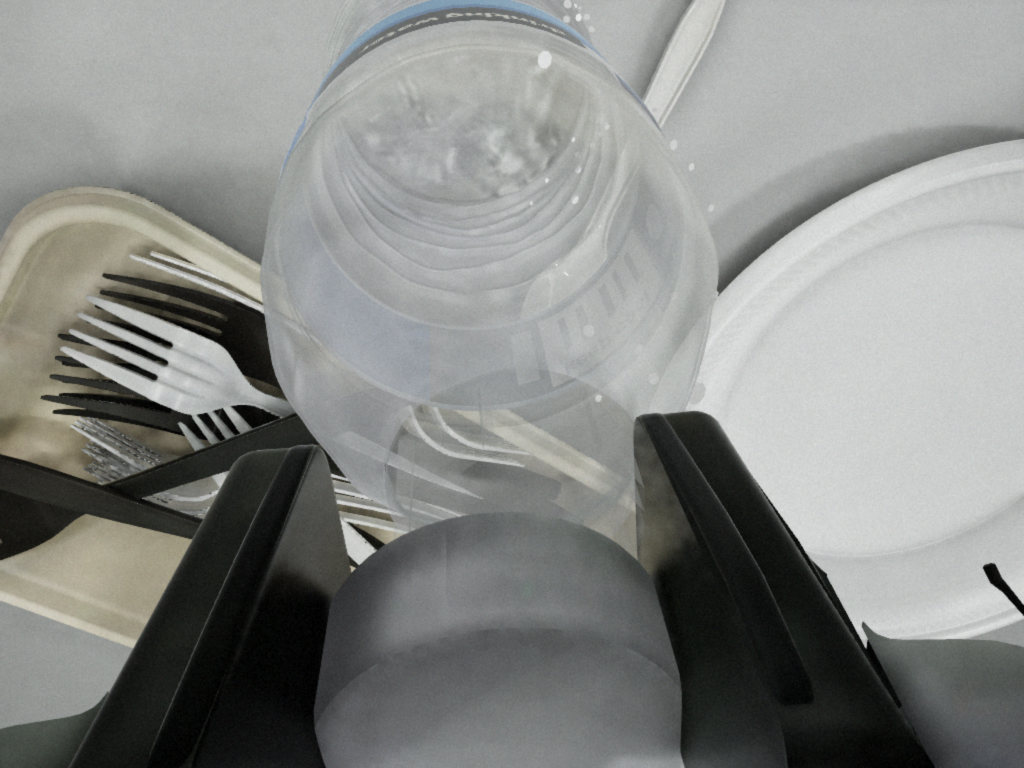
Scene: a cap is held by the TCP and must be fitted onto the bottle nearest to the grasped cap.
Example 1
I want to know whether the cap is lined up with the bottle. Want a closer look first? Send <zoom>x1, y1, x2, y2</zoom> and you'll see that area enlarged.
<zoom>250, 208, 810, 768</zoom>
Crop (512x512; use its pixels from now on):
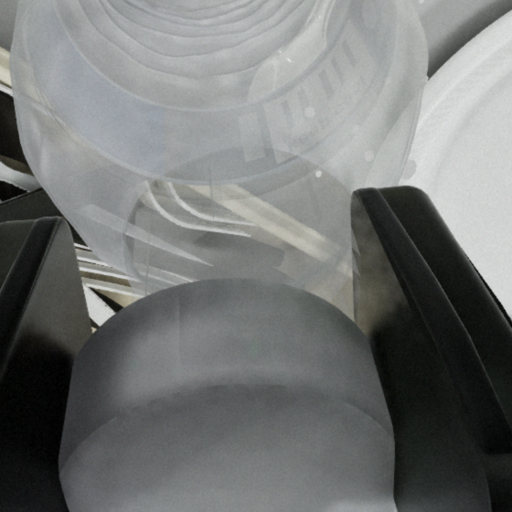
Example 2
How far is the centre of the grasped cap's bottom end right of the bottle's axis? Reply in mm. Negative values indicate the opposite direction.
-3.3
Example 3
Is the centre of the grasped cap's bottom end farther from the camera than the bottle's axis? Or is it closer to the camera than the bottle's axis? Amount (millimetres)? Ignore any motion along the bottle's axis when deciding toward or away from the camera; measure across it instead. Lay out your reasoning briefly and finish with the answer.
Leading end at (223, 387), bottle at (249, 309)
Gap along the axis ≈ 2.6 mm
Pushed straight on, it lands at (222, 366)
Its miss has a component of 53.6 px farther from the camera
Scale that way ≈ 7.33 px/mm
Offset = 53.6 / 7.33 = 7.3 mm
Answer: Farther, 7.3 mm
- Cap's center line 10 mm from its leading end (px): (231, 482)
